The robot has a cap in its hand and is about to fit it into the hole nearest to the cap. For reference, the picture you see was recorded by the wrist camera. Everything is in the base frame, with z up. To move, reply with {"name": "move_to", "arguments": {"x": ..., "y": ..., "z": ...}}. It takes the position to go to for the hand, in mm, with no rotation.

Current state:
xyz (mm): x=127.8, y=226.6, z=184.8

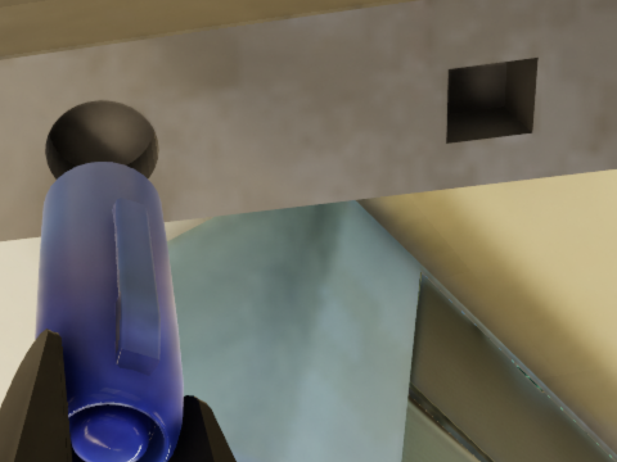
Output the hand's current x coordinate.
127.8 mm
